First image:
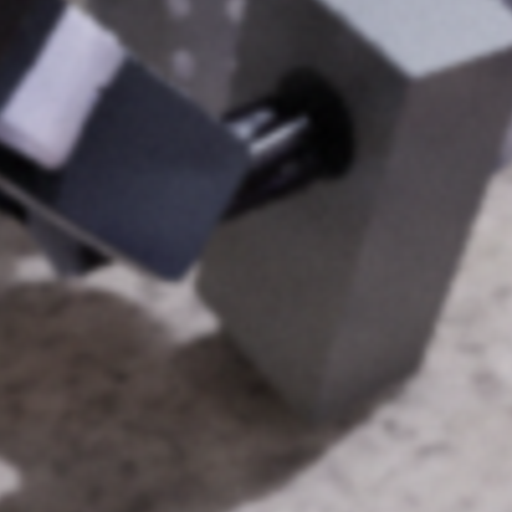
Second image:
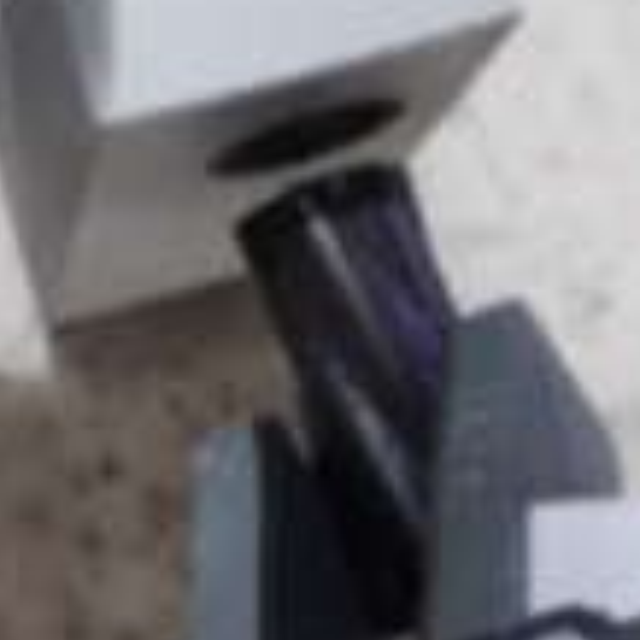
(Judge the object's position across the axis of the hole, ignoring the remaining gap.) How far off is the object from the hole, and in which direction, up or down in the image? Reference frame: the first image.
1.5 mm down
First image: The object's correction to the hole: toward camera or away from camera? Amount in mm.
Toward camera, 1.6 mm.
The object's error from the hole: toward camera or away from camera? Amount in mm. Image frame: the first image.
Away from camera, 1.6 mm.
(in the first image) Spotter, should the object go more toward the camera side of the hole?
Yes
